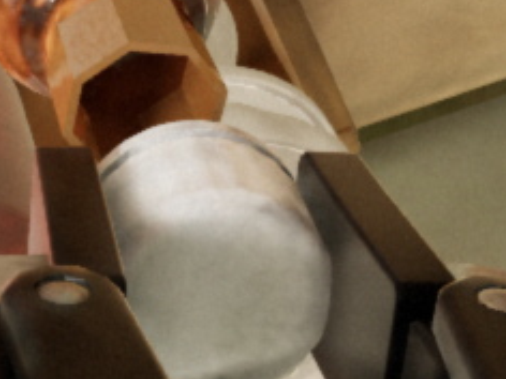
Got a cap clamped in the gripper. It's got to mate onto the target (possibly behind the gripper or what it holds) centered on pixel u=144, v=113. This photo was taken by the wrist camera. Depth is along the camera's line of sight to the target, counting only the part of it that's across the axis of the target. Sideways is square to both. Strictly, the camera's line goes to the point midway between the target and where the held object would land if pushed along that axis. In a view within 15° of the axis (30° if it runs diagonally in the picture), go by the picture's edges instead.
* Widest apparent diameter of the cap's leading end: 230 px
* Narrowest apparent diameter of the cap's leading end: 205 px
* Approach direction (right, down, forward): [-0.07, -0.48, 0.87]
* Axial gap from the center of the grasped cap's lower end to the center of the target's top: 22.7 mm
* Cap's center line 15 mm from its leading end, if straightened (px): (215, 300)
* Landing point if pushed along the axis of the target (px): (151, 132)
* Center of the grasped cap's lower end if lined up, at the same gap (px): (179, 205)
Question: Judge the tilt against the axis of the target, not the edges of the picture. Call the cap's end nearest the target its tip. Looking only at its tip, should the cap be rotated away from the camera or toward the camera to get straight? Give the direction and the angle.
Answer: Toward the camera, 12°
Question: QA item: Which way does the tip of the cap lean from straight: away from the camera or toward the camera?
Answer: The tip leans 12° away from the camera.
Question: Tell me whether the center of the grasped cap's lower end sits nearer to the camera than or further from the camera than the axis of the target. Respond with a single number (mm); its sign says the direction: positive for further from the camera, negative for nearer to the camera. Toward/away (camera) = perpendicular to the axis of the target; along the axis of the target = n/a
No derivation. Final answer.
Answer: 3.6
